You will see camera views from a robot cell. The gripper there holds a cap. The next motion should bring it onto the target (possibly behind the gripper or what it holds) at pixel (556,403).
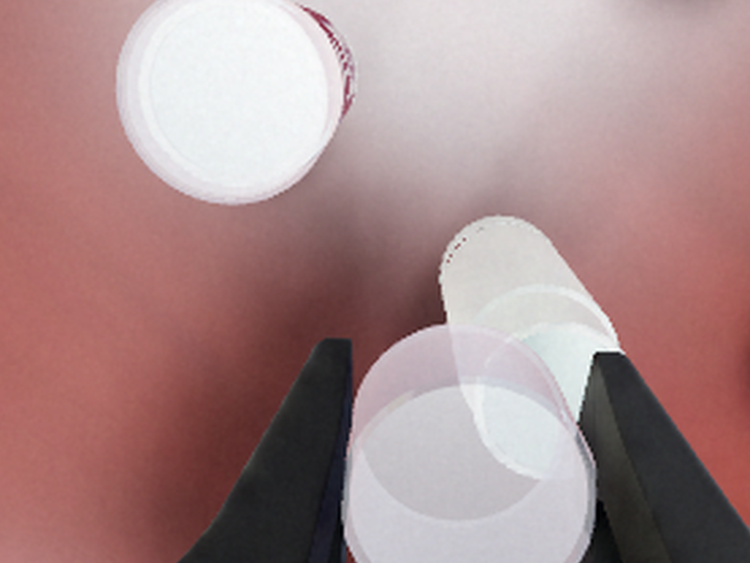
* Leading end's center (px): [459, 428]
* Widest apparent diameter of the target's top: 167 px
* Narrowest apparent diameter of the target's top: 156 px
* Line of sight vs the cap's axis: 17 deg
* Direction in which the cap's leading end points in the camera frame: [-0.06, -0.28, 0.96]
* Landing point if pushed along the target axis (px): [451, 380]
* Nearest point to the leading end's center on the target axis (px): [578, 453]
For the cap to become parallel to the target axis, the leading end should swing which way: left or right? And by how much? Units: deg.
0 deg
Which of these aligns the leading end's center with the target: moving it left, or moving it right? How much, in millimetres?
Right, 12 mm
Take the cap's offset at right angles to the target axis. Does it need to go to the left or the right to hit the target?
right
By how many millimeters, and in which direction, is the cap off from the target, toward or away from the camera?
7 mm toward the camera
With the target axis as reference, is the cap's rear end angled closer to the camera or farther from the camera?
Closer
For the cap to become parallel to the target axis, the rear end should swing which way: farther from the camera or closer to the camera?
Farther
